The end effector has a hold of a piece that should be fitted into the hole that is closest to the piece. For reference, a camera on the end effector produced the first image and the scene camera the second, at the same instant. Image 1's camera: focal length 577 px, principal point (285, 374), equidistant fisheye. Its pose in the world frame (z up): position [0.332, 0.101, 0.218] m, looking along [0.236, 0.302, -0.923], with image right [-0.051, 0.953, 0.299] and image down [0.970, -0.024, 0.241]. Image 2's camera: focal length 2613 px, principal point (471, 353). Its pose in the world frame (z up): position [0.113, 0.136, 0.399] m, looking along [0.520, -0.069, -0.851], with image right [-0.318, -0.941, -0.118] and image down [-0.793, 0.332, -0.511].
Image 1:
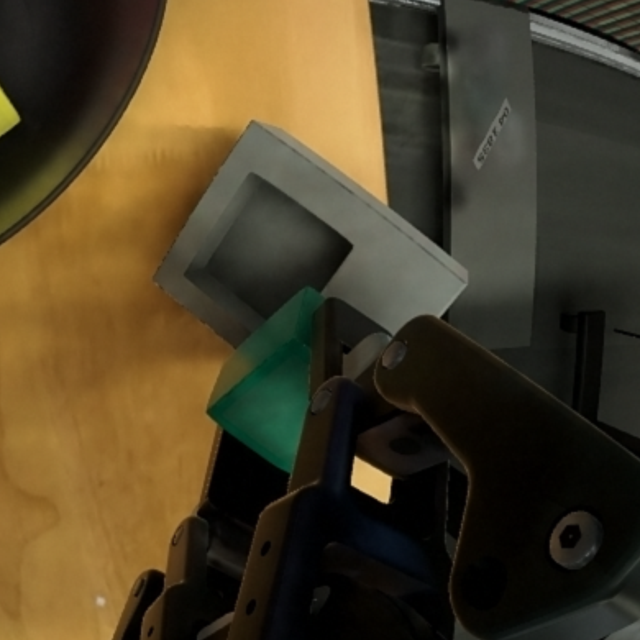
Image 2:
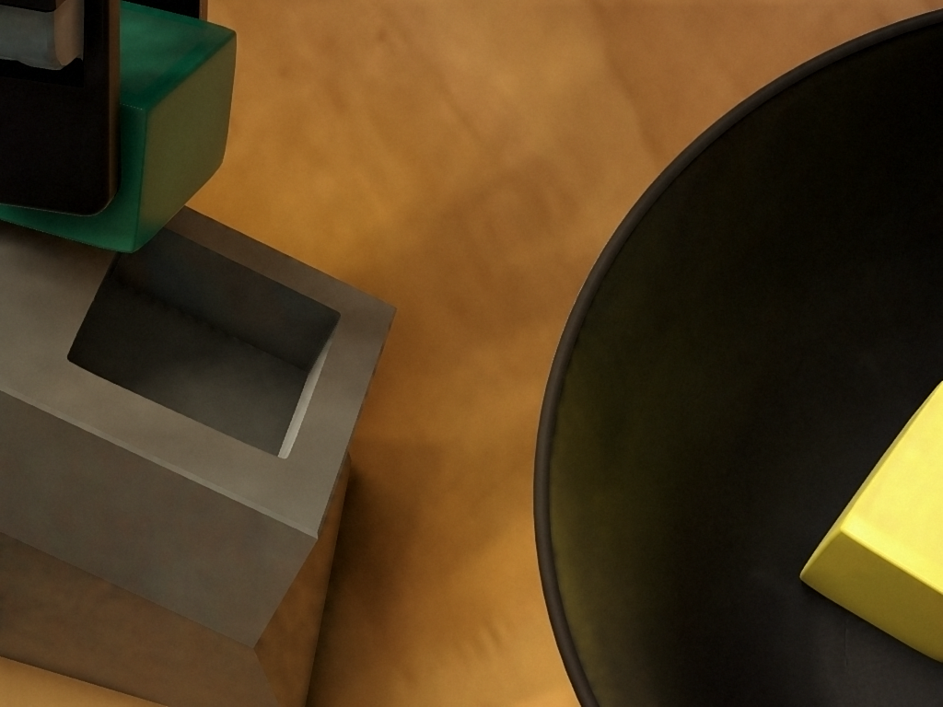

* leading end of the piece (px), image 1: (308, 360)
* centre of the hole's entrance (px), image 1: (264, 261)
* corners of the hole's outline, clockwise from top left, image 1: (252, 167), (356, 246), (276, 352), (182, 276)
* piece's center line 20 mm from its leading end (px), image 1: (302, 404)
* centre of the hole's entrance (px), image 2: (208, 334)
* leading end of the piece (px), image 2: (83, 182)
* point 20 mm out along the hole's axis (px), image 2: (254, 243)
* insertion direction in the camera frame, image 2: [-0.41, 0.68, 0.61]
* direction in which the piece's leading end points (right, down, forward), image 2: [-0.13, 0.84, 0.52]
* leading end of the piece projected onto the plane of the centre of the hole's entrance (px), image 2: (69, 212)
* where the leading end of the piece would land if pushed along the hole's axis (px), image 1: (314, 354)
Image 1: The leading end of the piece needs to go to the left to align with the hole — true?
yes
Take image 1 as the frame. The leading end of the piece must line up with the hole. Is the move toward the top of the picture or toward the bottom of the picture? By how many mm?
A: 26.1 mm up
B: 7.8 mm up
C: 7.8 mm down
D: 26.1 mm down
A
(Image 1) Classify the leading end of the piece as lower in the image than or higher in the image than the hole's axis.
lower
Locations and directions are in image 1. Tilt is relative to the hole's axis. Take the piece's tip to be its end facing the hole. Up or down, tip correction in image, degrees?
Down 16°
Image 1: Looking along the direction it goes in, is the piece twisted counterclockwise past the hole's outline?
No.
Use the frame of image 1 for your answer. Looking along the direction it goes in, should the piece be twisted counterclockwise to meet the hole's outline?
Yes.
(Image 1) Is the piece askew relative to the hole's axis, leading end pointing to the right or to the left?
left
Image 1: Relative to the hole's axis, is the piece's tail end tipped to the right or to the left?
right
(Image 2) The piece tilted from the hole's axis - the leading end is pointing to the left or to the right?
right
